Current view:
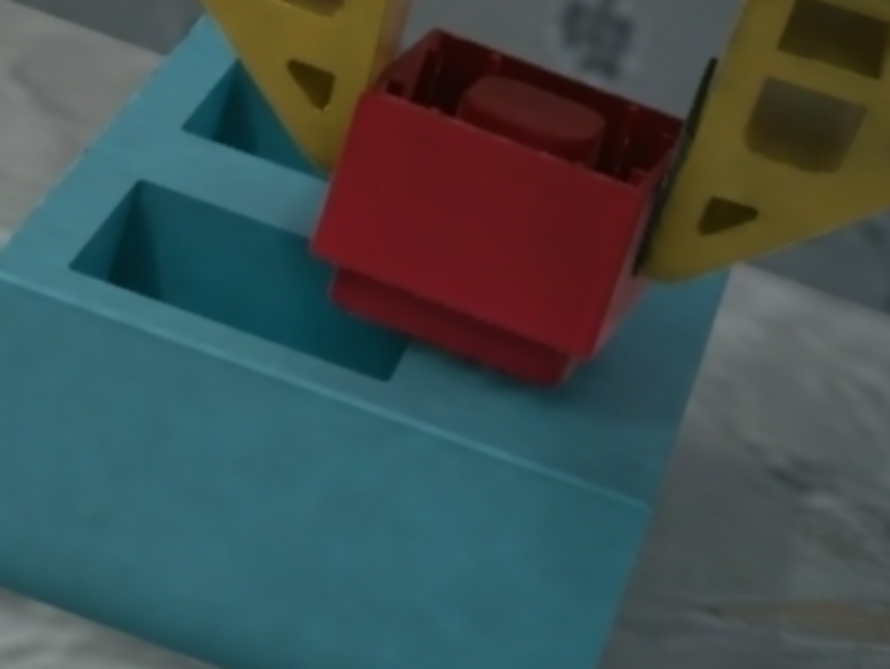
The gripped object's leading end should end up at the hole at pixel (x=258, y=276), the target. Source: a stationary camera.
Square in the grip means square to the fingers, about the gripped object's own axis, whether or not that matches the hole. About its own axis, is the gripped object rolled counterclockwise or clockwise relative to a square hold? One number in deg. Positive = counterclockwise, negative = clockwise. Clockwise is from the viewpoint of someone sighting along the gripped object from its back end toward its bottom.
-6

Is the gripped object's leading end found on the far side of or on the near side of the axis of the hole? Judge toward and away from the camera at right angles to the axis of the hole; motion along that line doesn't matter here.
Far side

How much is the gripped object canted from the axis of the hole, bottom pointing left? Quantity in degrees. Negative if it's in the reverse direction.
0

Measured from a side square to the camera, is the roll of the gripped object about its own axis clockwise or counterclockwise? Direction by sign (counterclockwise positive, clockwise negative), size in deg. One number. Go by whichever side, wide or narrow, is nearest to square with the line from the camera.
-8

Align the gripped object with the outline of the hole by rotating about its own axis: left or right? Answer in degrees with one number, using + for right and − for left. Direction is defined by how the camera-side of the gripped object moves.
6

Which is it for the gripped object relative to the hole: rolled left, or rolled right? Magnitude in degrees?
Left, 6°

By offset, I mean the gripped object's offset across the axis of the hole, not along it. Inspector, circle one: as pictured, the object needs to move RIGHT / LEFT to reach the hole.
Left

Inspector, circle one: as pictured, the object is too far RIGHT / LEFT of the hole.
Right

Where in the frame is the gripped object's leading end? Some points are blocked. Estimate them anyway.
(467, 315)

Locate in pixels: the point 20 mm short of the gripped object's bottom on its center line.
(523, 146)

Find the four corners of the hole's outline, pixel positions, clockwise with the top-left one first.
(139, 177), (441, 284), (388, 383), (65, 268)

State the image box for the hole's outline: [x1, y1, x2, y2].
[65, 177, 441, 383]

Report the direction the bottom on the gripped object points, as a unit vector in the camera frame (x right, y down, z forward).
[-0.27, 0.90, 0.33]

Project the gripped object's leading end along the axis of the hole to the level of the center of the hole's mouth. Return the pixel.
(462, 327)

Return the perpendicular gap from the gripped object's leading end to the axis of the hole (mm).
23.0 mm
